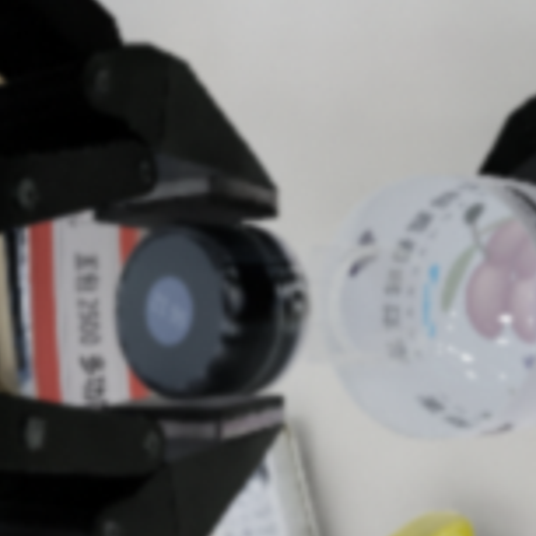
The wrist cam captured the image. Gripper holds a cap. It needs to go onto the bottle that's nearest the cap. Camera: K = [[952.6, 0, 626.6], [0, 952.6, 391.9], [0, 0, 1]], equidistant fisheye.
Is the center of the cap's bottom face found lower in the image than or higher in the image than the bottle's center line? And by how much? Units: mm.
Lower, 0.8 mm
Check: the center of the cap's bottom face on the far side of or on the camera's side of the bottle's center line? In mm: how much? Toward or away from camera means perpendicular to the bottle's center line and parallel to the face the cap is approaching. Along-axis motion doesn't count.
Far side, 1.7 mm
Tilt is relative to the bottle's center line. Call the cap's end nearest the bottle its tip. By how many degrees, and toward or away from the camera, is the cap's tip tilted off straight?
3.4 degrees, away from the camera.
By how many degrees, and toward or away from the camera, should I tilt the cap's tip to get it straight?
3.4 degrees, toward the camera.
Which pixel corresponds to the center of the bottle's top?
(326, 304)
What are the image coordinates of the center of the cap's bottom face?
(243, 309)
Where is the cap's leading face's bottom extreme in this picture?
(244, 395)
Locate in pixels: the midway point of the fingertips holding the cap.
(217, 309)
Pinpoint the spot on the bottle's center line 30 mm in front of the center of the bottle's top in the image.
(225, 304)
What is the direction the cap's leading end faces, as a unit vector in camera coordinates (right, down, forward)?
[0.29, -0.08, 0.95]
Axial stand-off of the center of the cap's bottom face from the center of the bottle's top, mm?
23.2 mm
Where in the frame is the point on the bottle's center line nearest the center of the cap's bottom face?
(250, 304)
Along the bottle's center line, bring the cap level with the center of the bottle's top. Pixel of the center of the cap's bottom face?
(320, 308)
